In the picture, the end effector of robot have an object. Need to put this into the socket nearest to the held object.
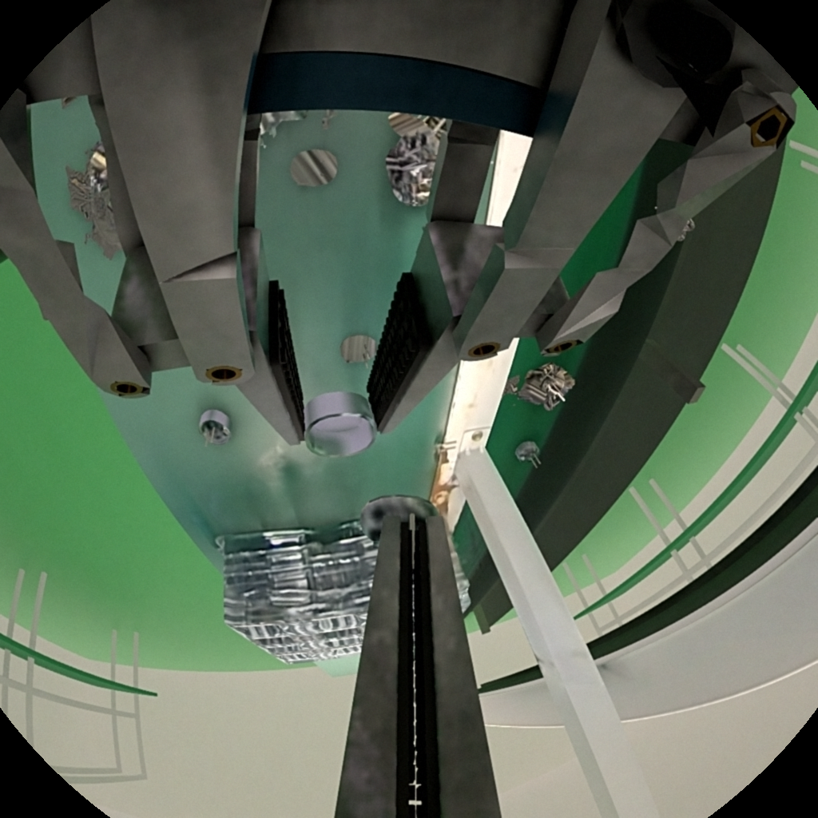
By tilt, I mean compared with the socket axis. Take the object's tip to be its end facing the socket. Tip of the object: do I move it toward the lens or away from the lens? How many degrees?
Toward the lens, 21°

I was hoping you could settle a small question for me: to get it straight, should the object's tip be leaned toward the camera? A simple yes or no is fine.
Yes

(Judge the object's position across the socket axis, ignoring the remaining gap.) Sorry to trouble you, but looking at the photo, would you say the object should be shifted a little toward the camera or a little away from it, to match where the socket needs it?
toward

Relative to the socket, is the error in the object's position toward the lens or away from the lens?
Away from the lens

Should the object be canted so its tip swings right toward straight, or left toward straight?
Left
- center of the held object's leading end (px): (399, 520)
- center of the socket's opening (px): (341, 436)
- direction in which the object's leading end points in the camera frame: [0.00, -0.38, 0.93]
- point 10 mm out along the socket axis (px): (345, 456)
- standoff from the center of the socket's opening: 38.6 mm
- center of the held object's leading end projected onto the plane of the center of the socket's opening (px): (374, 432)
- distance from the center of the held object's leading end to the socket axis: 12.4 mm
